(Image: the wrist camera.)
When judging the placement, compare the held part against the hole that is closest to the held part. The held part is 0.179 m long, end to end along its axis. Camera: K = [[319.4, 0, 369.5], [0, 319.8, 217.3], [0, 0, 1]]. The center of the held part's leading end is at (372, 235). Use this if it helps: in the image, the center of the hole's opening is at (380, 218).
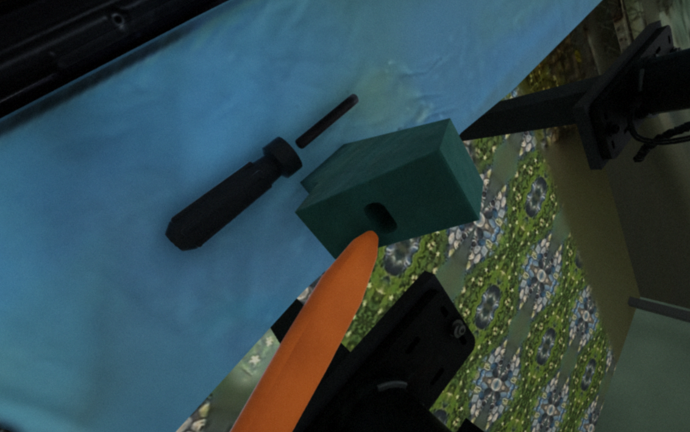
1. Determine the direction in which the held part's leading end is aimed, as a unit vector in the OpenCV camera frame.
[0.39, -0.64, 0.66]
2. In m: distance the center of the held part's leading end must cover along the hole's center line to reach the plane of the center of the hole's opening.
0.0063 m
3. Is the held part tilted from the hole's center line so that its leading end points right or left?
right
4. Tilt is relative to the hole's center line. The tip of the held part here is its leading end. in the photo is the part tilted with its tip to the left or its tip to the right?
right
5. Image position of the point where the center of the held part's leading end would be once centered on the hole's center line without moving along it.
(376, 228)
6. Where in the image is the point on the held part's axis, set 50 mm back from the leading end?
(309, 345)
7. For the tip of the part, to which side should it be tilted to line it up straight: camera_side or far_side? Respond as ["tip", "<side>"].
["tip", "far_side"]
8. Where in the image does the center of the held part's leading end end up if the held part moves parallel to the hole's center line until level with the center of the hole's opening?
(376, 225)
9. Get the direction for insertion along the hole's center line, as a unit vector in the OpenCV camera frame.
[0.32, -0.62, 0.72]
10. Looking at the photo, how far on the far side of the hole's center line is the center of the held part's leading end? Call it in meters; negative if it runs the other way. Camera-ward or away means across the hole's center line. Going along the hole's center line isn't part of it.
0.0049
